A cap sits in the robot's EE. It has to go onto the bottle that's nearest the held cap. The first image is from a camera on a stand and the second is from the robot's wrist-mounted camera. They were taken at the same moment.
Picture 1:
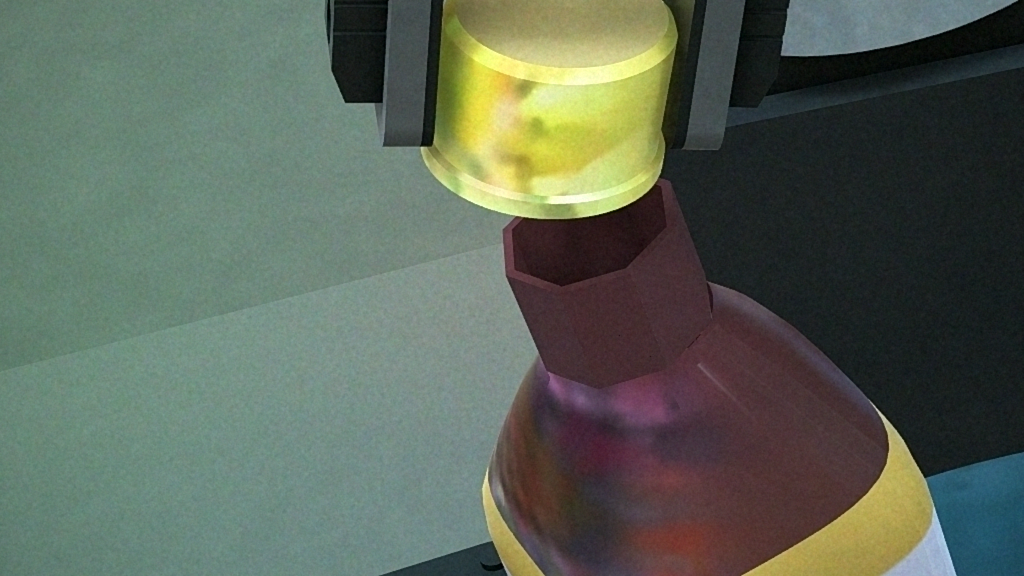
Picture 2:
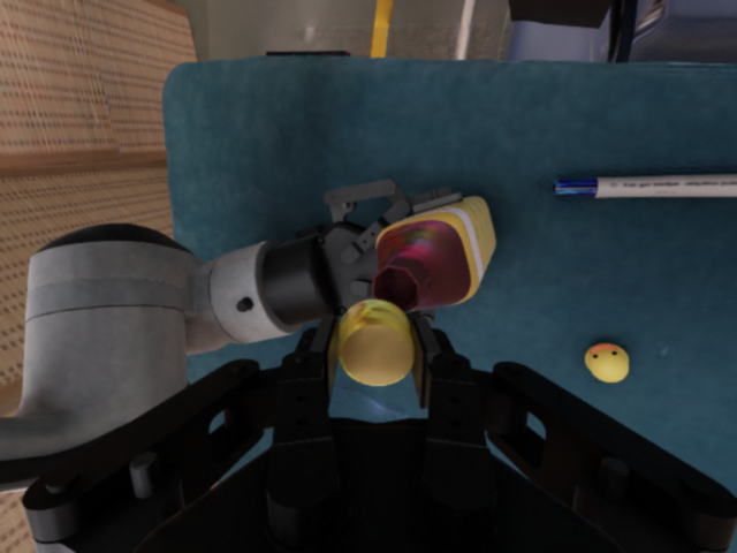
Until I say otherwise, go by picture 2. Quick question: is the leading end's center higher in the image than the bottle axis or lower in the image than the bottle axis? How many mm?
Lower, 13 mm

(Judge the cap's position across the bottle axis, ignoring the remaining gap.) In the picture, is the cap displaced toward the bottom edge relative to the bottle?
Yes

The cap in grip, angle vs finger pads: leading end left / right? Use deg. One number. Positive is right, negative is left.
0

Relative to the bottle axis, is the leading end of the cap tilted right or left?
Left

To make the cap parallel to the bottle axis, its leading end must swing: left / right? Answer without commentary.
Right

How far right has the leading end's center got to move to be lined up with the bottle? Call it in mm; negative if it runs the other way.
1
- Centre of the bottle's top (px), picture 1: (587, 227)
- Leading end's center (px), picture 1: (541, 153)
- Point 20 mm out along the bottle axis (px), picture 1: (546, 122)
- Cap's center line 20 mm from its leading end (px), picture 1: (556, 29)
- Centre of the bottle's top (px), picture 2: (394, 290)
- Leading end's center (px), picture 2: (374, 331)
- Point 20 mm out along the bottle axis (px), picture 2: (380, 303)
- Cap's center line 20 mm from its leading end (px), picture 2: (375, 352)
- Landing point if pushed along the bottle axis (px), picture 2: (392, 312)
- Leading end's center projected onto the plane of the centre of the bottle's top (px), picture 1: (593, 283)

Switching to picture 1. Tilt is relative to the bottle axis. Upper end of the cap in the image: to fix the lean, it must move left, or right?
left

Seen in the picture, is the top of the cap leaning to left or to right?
right

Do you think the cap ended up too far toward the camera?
Yes
